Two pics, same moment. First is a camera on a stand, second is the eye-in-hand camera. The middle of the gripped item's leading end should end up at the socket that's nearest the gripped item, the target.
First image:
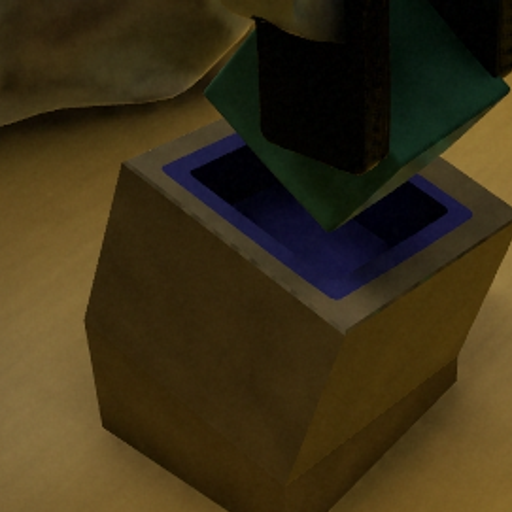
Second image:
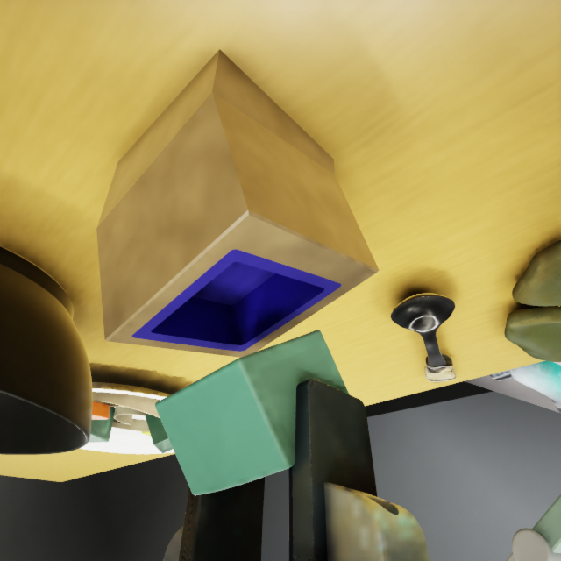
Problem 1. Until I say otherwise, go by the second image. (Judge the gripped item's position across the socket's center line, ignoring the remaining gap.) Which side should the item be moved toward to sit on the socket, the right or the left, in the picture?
right
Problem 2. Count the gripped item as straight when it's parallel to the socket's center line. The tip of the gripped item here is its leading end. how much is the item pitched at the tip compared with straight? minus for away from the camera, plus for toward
+18.9°
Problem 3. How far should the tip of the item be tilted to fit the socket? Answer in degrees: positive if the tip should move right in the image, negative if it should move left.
+10.4°
